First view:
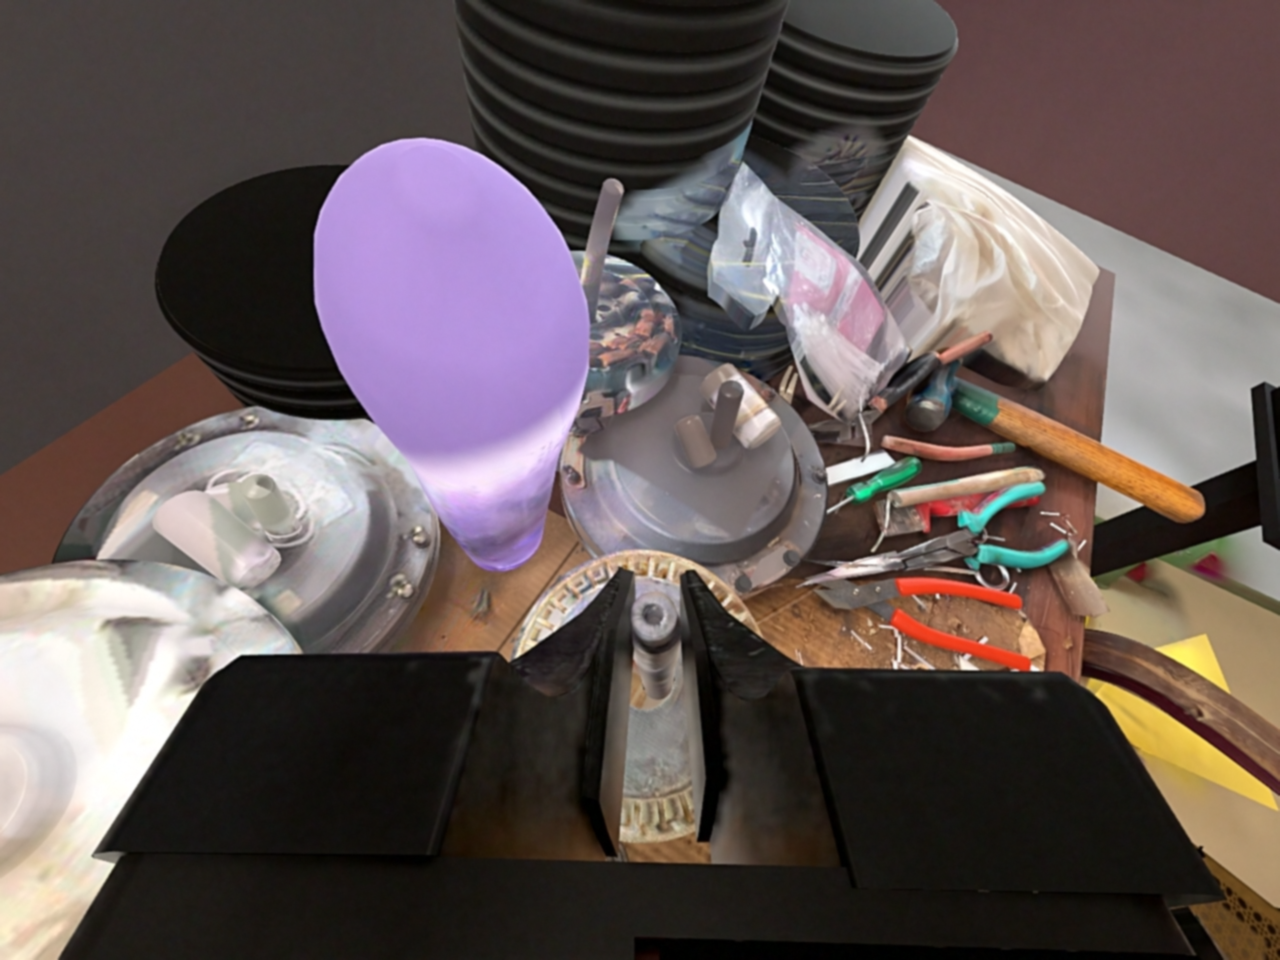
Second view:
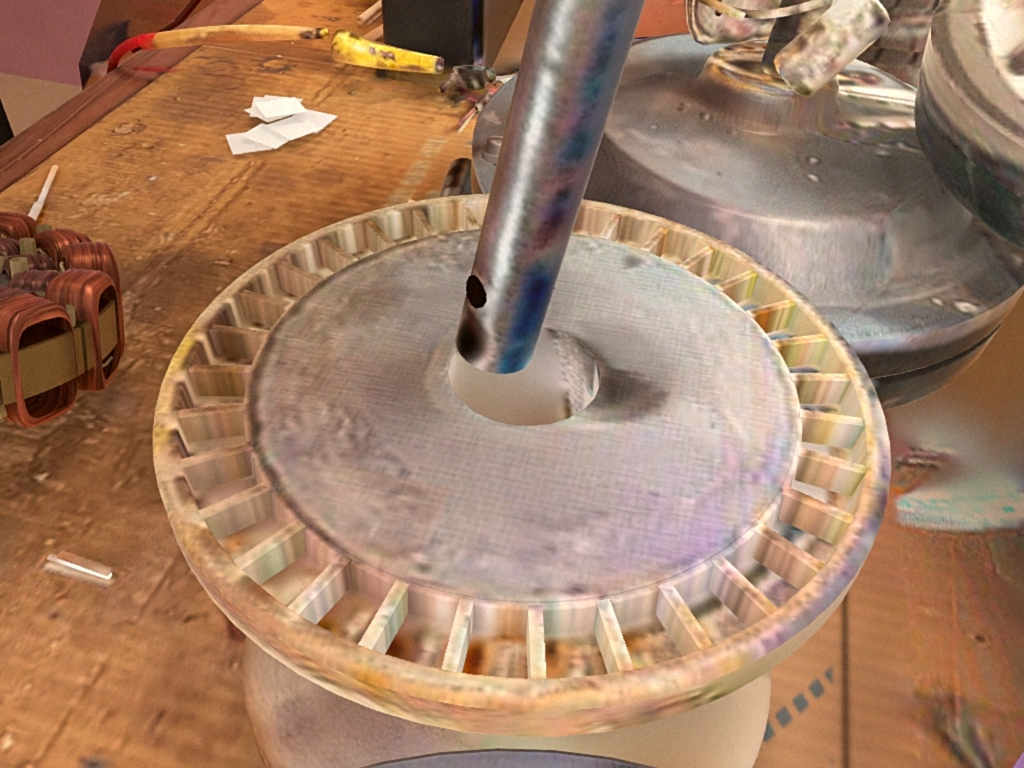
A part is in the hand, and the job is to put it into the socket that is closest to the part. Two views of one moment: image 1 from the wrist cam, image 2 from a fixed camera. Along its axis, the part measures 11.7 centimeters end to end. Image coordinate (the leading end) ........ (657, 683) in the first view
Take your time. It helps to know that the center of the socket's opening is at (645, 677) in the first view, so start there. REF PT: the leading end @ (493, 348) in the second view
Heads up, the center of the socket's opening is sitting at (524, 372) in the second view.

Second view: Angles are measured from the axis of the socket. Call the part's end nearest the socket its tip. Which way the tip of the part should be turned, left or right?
It should be turned to the right.

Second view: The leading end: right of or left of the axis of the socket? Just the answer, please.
left

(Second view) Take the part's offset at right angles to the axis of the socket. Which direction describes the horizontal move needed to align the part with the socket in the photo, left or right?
Right

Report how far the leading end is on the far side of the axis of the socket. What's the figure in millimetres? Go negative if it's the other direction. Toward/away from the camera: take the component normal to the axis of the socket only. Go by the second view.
1.2

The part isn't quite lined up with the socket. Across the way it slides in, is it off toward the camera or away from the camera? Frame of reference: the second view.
away
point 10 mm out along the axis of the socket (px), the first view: (648, 675)
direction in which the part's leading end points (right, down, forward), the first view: [0.04, 0.51, 0.86]
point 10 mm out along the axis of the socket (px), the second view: (527, 328)
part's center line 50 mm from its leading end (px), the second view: (567, 80)
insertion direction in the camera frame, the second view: [-0.04, 0.74, 0.67]
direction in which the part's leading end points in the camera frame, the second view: [-0.22, 0.72, 0.66]
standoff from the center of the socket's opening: 4.2 mm
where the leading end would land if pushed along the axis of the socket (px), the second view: (493, 366)
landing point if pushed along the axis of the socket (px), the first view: (656, 684)

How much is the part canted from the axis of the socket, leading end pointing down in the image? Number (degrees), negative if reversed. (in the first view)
3
